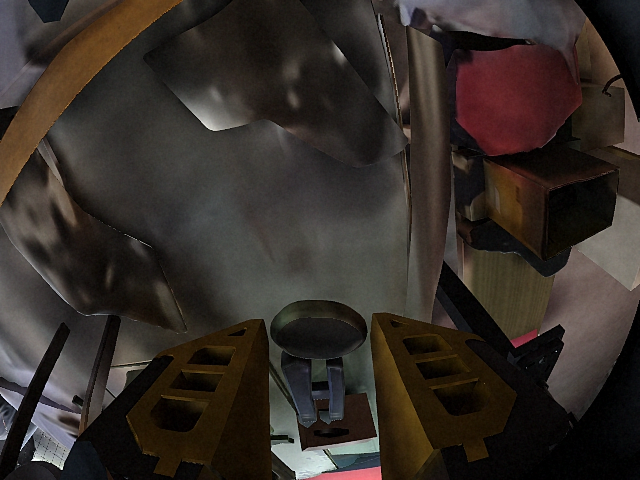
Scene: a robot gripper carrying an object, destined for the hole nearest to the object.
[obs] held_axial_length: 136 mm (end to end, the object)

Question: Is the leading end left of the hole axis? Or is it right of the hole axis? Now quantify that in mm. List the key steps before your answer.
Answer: Leading end at [318, 425], hole at [331, 432]
Gap along the axis ≈ 23.7 mm
Pushed straight in, it lands at [310, 432]
Its miss has a component of 20.9 px left
Scale that way ≈ 1.32 px/mm
Offset = 20.9 / 1.32 = 15.8 mm
=> 15.8 mm left
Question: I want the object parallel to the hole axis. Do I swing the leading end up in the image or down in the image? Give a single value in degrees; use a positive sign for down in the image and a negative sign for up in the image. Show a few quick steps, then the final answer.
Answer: Leading end at [318, 425]
50 mm back along its center line: [314, 402]
If it were straight, that would be at [339, 404]
The difference has a component of 1.6 px up in the image
At about 1.73 px/mm, that's 1.6 / 1.73 = 0.9 mm
Its rear end leans asin(0.9 / 50) = 1° that way, so its leading end points down in the image
=> -1
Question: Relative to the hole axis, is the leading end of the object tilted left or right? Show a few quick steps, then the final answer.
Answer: Leading end at [318, 425]
50 mm back along its center line: [314, 402]
If it were straight, that would be at [339, 404]
The difference has a component of 24.6 px left
At about 1.85 px/mm, that's 24.6 / 1.85 = 13.3 mm
Its rear end leans asin(13.3 / 50) = 15° that way, so its leading end points right
=> Right
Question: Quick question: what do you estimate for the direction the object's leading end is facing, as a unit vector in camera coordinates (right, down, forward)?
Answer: [0.04, 0.76, 0.64]
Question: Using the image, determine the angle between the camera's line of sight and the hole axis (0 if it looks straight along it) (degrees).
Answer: 19
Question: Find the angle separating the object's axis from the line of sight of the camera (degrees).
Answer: 15
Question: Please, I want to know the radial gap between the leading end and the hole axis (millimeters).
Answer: 15.9
